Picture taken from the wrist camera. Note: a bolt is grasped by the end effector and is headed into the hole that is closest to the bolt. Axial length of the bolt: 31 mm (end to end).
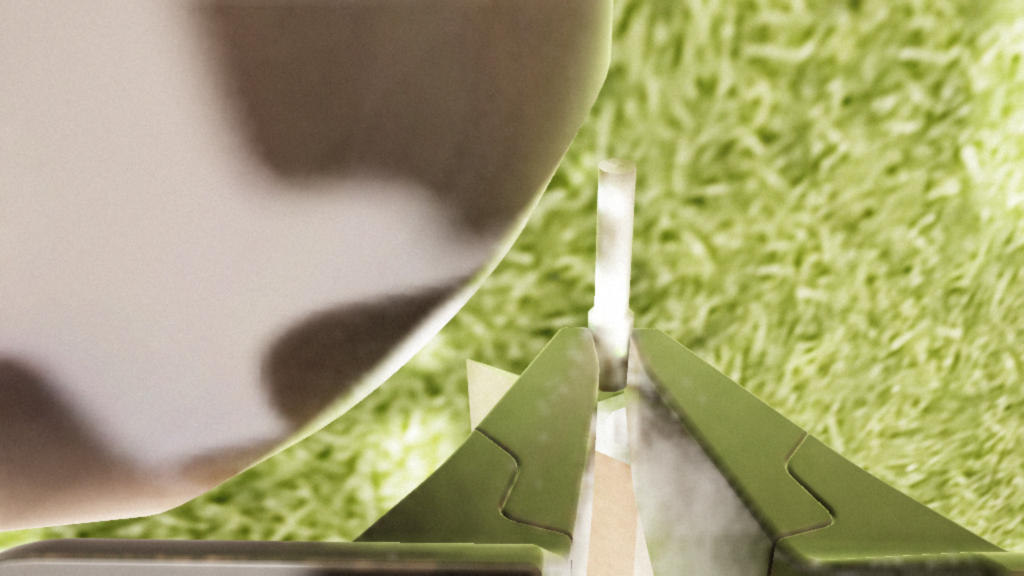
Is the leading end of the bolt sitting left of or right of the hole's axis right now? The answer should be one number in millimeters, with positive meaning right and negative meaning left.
-4.2
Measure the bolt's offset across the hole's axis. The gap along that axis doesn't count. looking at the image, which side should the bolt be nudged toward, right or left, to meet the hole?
right
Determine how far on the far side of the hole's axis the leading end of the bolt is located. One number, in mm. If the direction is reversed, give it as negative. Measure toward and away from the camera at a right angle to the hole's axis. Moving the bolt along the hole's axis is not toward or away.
3.4
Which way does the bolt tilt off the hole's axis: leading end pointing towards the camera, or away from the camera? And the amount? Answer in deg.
0 degrees
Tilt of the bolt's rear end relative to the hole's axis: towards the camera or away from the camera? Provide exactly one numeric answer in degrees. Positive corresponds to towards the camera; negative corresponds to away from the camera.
0
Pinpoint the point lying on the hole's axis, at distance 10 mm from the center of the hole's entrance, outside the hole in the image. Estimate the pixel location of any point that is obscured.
(641, 367)
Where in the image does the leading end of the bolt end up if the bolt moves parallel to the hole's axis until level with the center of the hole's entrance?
(607, 408)
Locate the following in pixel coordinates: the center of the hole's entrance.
(637, 427)
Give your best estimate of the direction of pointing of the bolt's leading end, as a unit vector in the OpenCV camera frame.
[0.03, 0.84, 0.54]
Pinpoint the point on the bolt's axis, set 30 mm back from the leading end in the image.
(616, 174)
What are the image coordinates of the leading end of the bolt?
(608, 378)
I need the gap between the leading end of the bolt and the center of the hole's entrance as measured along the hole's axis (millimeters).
5.3 mm
